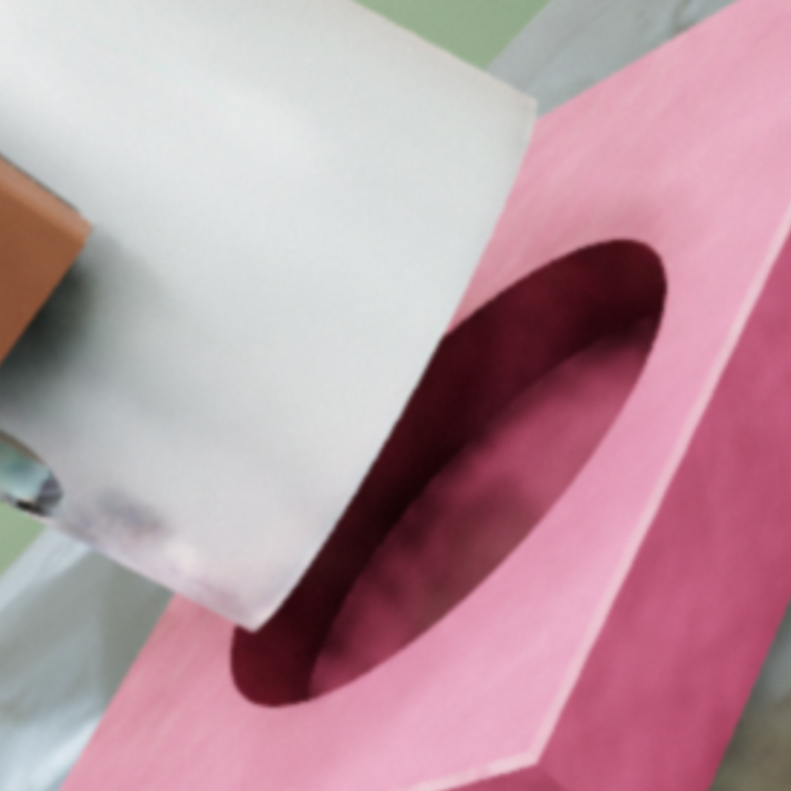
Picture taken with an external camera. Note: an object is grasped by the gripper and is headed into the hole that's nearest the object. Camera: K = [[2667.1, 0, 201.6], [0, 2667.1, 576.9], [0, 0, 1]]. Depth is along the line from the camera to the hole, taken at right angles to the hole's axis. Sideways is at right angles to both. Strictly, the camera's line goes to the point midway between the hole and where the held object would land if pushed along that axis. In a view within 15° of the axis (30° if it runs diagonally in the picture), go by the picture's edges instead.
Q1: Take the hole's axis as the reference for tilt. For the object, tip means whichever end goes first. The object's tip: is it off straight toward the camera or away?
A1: Toward, by 11°.
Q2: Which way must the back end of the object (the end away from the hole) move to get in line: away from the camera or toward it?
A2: Toward it
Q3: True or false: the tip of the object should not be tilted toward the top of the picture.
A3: True
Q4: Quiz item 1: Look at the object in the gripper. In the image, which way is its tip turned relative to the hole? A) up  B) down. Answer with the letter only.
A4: A
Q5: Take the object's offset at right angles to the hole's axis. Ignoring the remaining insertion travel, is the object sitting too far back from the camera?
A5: Yes.
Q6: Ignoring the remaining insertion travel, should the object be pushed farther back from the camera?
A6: No.
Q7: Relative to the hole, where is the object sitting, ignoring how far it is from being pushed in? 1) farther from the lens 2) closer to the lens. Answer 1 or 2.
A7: 1
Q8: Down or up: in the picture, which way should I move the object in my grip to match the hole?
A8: down
